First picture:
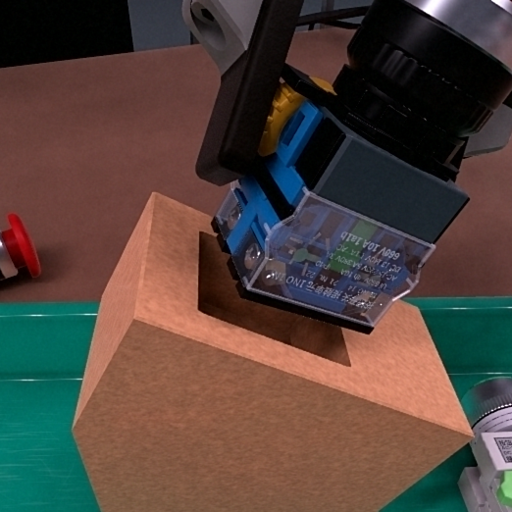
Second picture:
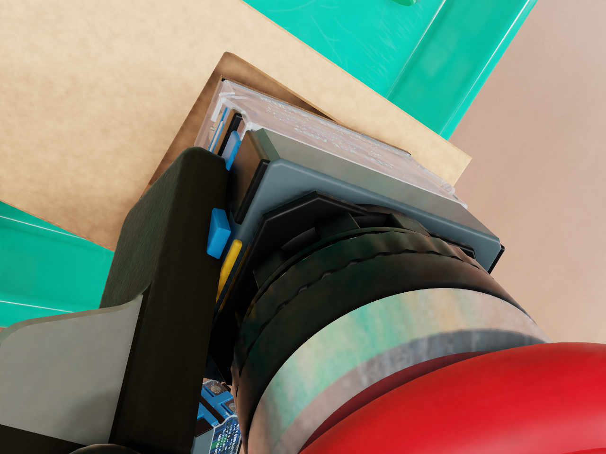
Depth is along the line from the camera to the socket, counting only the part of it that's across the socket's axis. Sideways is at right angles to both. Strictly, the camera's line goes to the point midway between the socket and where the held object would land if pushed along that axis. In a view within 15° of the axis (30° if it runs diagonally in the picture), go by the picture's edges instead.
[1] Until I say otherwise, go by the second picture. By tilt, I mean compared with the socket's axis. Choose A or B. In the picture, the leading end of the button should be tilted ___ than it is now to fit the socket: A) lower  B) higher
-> A

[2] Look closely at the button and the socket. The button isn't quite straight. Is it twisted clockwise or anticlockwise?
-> anticlockwise

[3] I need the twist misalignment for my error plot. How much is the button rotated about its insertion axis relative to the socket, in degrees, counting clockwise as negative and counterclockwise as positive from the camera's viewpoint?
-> 10°

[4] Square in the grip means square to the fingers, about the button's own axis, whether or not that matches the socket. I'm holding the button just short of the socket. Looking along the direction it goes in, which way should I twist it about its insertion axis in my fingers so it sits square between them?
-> Clockwise

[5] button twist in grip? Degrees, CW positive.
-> -8°

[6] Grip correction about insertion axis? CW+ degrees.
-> +8°

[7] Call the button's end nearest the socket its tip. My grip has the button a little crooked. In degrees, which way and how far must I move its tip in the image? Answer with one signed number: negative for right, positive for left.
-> 3°

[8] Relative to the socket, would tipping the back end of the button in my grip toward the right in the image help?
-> Yes
